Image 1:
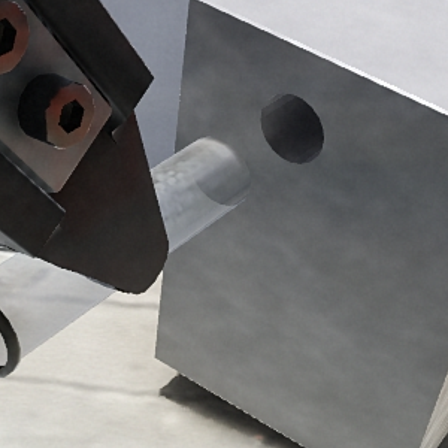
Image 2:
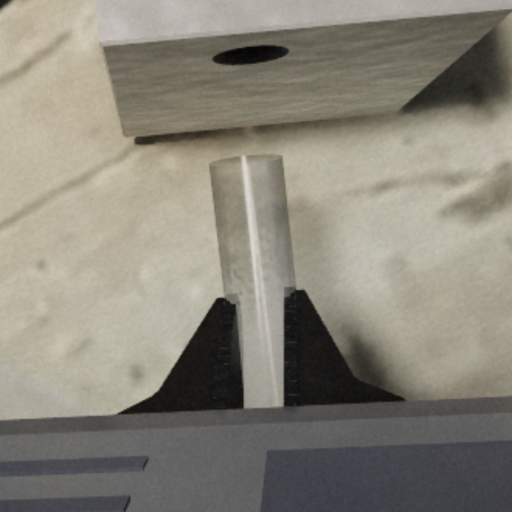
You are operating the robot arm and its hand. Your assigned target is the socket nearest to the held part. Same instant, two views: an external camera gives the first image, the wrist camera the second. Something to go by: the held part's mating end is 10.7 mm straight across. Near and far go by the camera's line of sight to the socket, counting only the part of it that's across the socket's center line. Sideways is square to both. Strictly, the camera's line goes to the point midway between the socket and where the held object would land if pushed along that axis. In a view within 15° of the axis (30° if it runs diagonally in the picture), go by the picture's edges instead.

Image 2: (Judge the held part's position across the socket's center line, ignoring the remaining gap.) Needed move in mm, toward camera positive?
1.6 mm
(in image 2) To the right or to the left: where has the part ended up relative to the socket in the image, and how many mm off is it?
To the left, 2.5 mm
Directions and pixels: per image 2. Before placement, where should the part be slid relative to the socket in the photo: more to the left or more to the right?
It should be slid more to the right.
